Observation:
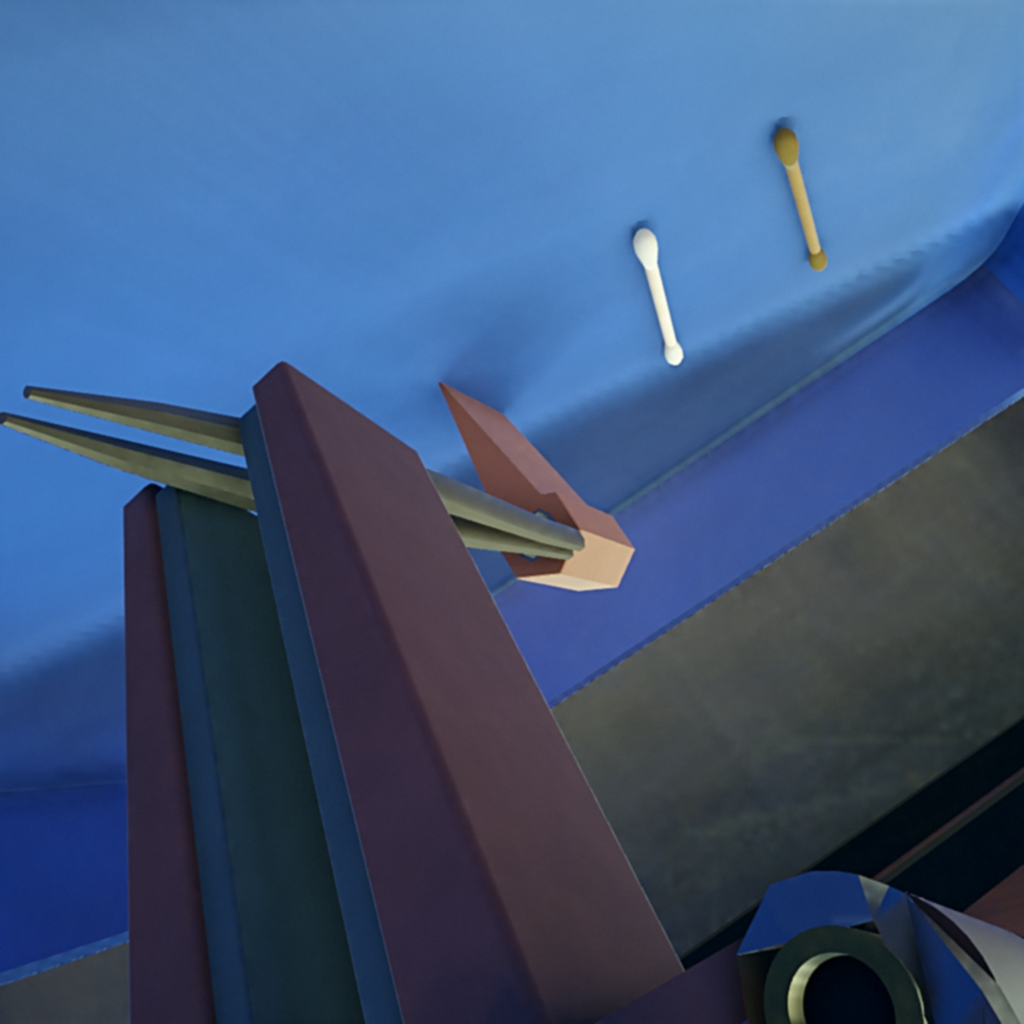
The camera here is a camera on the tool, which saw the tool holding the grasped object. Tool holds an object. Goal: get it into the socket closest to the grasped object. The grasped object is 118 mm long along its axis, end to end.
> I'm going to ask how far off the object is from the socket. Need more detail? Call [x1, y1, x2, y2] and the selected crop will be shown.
[450, 420, 680, 650]
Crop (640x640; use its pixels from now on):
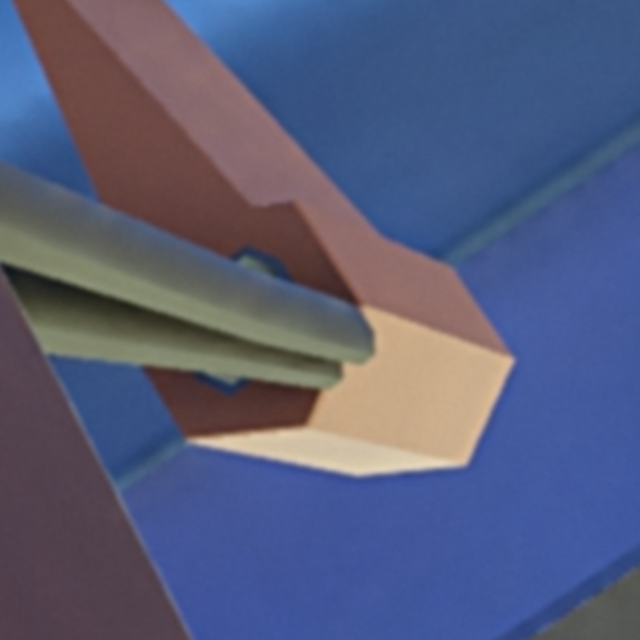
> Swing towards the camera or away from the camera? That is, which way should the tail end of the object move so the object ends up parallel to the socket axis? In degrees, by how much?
Away, 1°
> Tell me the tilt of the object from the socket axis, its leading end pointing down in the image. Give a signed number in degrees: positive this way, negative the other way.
-1
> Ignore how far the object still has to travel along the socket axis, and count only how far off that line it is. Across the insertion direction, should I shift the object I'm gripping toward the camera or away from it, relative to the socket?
I should shift it away from the camera.
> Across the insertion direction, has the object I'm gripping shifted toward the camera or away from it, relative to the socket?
It has shifted toward the camera.
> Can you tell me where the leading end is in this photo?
[334, 344]
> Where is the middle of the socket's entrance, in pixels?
[238, 320]
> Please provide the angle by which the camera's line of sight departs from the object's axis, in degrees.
22°
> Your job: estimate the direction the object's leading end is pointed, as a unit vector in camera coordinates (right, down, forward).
[0.42, 0.12, 0.90]
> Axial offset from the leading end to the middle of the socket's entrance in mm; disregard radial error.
1.6 mm
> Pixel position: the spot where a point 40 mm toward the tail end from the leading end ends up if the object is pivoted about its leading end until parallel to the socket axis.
[69, 261]
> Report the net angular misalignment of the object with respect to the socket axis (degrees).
2°
